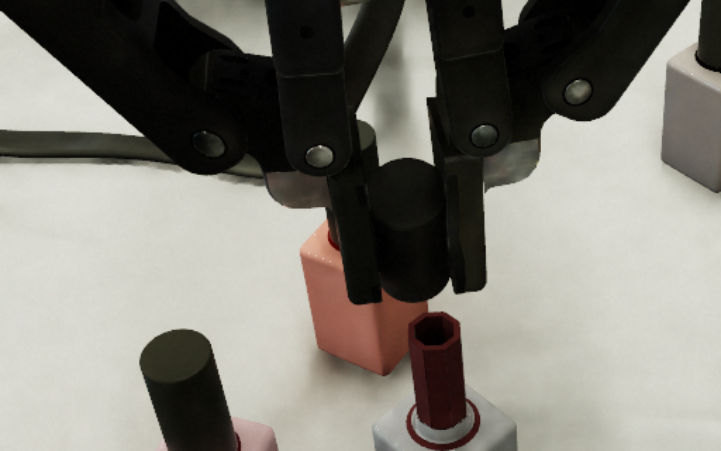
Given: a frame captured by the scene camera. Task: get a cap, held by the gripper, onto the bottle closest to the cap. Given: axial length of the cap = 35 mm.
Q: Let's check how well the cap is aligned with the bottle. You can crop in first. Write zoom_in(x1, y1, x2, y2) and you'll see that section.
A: zoom_in(230, 70, 590, 430)
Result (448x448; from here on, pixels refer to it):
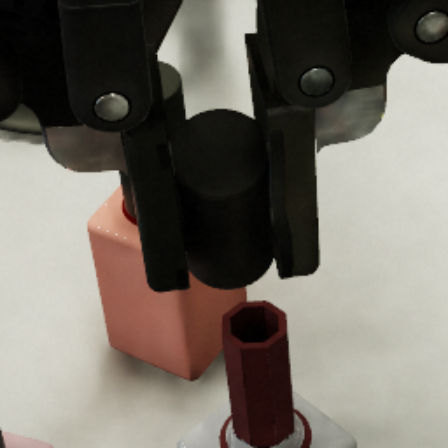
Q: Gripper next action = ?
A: Swing the cap's tail end 20 degrees away from the camera, pivoting on its leading end. Shift the cap 0.003 m right and 0.004 m toward the camera. Then guide it straight on.
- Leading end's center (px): [228, 247]
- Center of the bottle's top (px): [254, 324]
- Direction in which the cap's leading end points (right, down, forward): [0.08, 0.47, 0.88]
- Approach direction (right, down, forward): [0.11, 0.74, 0.66]
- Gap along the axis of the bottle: 0.017 m
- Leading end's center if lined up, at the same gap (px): [247, 259]
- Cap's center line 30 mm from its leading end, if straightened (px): [214, 117]
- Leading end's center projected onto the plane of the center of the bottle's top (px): [235, 312]
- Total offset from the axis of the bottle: 0.005 m
